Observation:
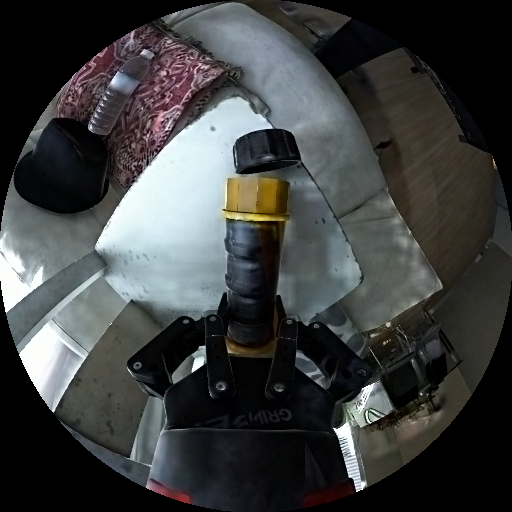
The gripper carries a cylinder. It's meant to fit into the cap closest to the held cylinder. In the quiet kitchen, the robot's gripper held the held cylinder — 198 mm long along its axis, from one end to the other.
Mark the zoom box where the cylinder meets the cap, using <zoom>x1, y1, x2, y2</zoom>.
<zoom>110, 140, 370, 400</zoom>
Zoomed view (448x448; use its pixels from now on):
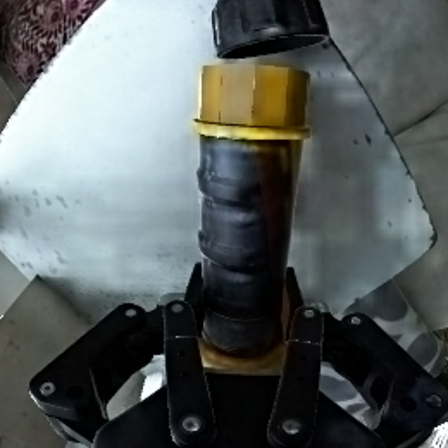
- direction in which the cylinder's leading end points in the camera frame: [0.06, -0.94, -0.33]
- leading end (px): (255, 70)
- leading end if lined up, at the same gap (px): (277, 68)

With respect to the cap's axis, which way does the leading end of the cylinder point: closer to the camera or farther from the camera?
farther

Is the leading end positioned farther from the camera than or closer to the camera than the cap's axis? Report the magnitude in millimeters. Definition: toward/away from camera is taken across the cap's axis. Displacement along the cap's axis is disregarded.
Hard to tell from this view: probably between 30 mm closer and 6 mm closer. I'd look again from closer, or from another side.
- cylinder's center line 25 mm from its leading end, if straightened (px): (266, 128)
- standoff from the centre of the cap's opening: 10 mm

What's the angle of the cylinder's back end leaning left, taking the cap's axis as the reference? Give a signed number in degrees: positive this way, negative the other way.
14

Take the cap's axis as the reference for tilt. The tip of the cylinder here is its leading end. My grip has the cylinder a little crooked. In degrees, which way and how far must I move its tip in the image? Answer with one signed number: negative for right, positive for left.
14°
